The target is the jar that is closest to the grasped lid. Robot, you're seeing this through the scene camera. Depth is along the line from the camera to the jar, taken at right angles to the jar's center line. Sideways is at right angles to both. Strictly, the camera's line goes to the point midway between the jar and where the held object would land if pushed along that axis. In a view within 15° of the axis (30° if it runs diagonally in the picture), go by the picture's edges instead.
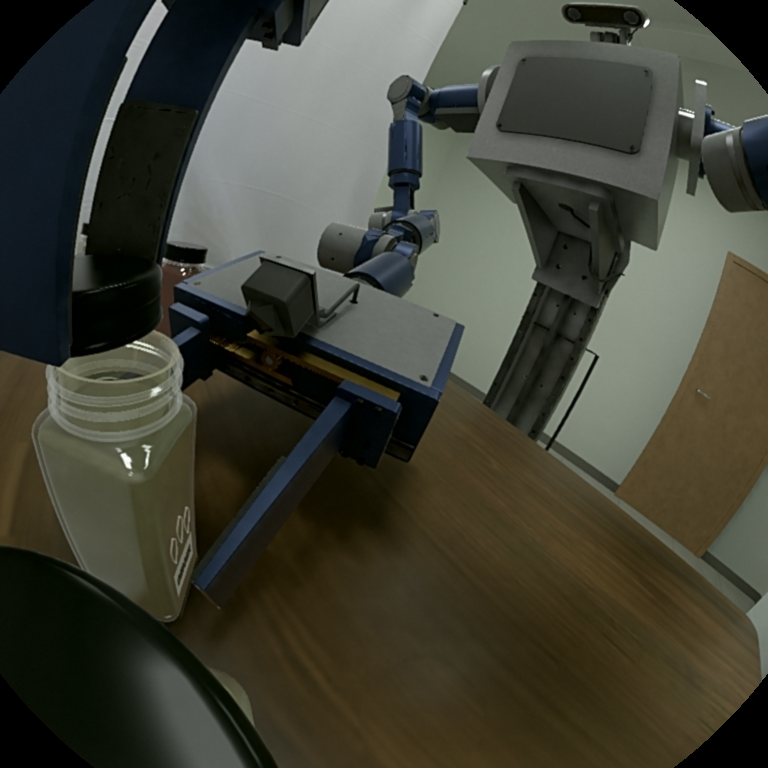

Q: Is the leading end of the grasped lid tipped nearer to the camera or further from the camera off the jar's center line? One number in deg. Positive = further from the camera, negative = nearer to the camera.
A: 1
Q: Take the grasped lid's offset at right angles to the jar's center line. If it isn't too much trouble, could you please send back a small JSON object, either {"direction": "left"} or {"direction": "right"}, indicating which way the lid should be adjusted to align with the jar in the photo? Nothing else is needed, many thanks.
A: {"direction": "right"}
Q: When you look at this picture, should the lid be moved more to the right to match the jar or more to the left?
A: right
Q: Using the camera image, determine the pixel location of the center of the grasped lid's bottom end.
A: (87, 320)
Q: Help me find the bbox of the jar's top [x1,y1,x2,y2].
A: [48, 323, 180, 384]
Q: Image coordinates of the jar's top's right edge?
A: (179, 347)
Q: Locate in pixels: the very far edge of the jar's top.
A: (113, 323)
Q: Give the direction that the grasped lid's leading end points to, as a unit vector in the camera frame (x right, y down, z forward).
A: [-0.27, 0.86, 0.44]
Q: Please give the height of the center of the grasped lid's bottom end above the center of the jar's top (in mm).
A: 5.4 mm
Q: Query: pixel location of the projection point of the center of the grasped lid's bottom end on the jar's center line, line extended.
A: (115, 327)
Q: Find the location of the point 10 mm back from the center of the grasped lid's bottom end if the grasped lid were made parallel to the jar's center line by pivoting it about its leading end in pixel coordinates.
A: (90, 280)
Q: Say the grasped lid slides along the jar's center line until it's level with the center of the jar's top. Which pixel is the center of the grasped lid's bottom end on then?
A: (87, 341)
